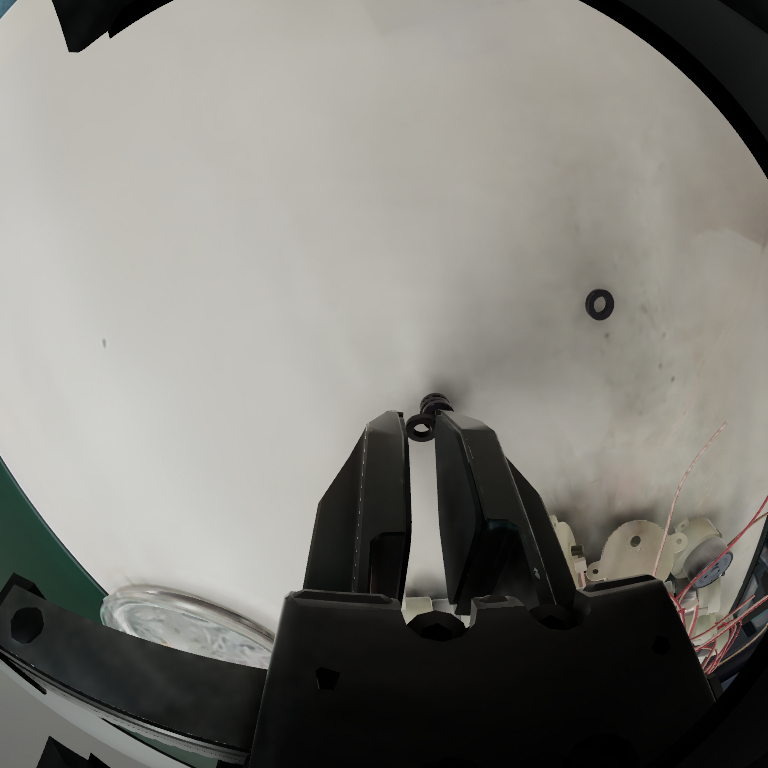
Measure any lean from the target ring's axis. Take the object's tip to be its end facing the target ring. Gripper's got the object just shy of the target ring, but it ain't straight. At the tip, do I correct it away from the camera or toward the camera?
Away
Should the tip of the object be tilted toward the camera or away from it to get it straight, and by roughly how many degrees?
Away from the camera, 14.5°
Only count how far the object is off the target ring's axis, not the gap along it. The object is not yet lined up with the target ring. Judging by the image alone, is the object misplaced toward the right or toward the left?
Toward the left
